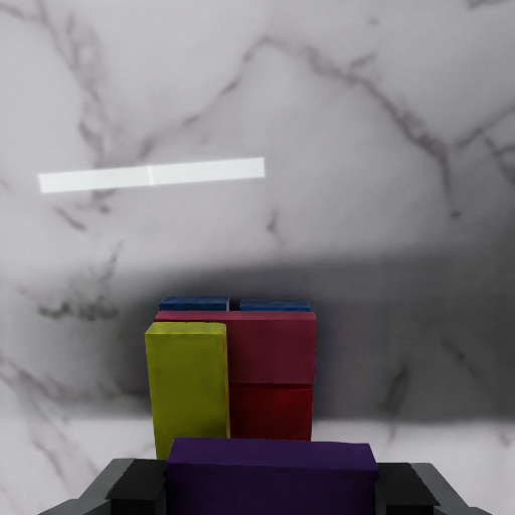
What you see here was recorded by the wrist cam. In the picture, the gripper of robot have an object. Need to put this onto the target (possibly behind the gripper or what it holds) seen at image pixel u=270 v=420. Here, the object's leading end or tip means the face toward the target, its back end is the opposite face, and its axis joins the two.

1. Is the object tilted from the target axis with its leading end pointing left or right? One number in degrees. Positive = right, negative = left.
0
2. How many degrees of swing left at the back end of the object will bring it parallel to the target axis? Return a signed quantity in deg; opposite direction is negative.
0
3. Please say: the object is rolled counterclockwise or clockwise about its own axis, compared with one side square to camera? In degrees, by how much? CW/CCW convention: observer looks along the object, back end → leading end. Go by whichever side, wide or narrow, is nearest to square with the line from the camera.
1 degree clockwise
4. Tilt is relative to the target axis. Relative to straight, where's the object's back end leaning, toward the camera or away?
It's leaning away from the camera.
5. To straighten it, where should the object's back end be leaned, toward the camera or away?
It should be leaned toward the camera.
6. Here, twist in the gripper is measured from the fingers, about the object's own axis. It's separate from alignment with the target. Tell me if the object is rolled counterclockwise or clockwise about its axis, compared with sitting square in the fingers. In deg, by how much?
2 degrees clockwise
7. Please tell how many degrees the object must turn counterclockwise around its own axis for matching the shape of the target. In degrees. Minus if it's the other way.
1
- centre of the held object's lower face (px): (270, 472)
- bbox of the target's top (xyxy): [228, 388, 313, 450]
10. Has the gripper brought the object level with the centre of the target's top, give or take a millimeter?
no
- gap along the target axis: 18 mm
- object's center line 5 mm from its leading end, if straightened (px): (270, 491)
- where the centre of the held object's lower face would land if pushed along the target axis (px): (270, 419)
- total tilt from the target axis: 4 degrees
